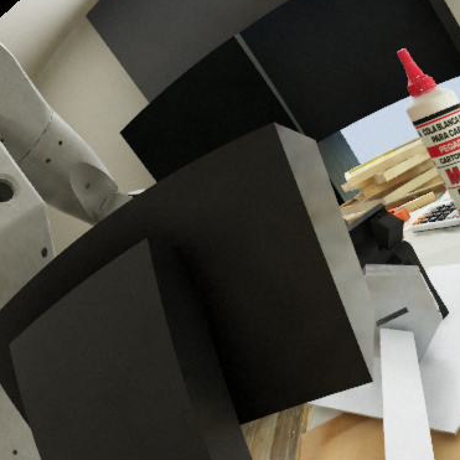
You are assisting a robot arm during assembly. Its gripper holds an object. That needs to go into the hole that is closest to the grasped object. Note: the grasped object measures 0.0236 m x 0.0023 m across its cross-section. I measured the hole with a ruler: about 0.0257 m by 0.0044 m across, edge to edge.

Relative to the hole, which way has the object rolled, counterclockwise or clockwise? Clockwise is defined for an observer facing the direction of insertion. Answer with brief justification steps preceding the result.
Across its leading end, its midline runs from (379, 329) to (412, 333)
Matched to the hole, that would run from (381, 338) to (411, 324)
So it's rolled about 36° clockwise
Answer: clockwise
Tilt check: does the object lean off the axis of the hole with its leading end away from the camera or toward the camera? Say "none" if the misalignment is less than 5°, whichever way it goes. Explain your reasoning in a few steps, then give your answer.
If it were straight, the object would be seen about 28° from end-on
It's seen about 29° from end-on
Its back end leans 29 - 28 = 1° away from the camera, so its leading end points toward the camera
Answer: none
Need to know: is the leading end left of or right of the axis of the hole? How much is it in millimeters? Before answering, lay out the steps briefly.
Leading end at (396, 331), hole at (391, 317)
Gap along the axis ≈ 3.2 mm
Pushed straight in, it lands at (396, 329)
Its miss has a component of 3.4 px right
Scale that way ≈ 1.41 px/mm
Offset = 3.4 / 1.41 = 2.4 mm
Answer: right, 2.4 mm
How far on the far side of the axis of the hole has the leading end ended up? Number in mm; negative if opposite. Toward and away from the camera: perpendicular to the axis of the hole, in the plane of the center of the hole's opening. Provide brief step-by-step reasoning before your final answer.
Leading end at (396, 331), hole at (391, 317)
Gap along the axis ≈ 3.2 mm
Pushed straight in, it lands at (396, 329)
Its miss has a component of 12.8 px away from the camera
Scale that way ≈ 1.23 px/mm
Offset = 12.8 / 1.23 = 10.4 mm
Answer: 10.4
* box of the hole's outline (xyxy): [373, 306, 408, 327]
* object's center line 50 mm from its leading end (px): (400, 369)
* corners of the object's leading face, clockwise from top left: (380, 328), (412, 332), (412, 334), (379, 330)
